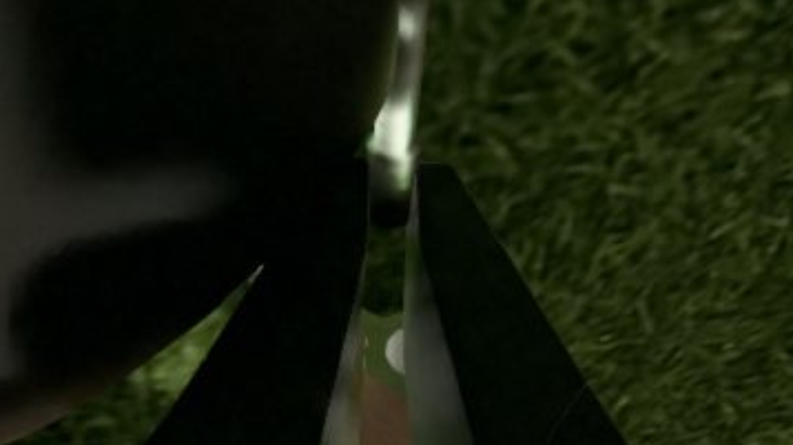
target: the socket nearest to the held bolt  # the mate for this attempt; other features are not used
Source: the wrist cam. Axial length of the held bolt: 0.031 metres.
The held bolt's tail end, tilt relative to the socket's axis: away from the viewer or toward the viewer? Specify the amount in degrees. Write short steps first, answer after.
If it were straight, the held bolt would be seen about 45° from end-on
It's seen about 44° from end-on
Its tail end leans 45 - 44 = 1° toward the viewer, so its leading end points away from the viewer
Answer: Toward, 1°
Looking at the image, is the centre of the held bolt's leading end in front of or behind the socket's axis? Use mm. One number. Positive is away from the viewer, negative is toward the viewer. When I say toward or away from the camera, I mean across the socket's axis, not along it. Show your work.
Leading end at (388, 209), socket at (418, 351)
Gap along the axis ≈ 29.3 mm
Pushed straight in, it lands at (377, 367)
Its miss has a component of 19.8 px toward the viewer
Scale that way ≈ 6.27 px/mm
Offset = 19.8 / 6.27 = 3.2 mm
Answer: -3.2
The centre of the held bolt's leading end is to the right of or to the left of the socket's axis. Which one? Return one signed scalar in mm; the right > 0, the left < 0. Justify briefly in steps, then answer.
Leading end at (388, 209), socket at (418, 351)
Gap along the axis ≈ 29.3 mm
Pushed straight in, it lands at (377, 367)
Its miss has a component of 39.6 px to the left
Scale that way ≈ 7.67 px/mm
Offset = 39.6 / 7.67 = 5.2 mm
Answer: -5.2
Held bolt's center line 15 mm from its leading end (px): (397, 108)
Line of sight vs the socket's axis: 37°
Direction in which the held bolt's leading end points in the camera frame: [-0.04, 0.75, 0.67]
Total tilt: 1°
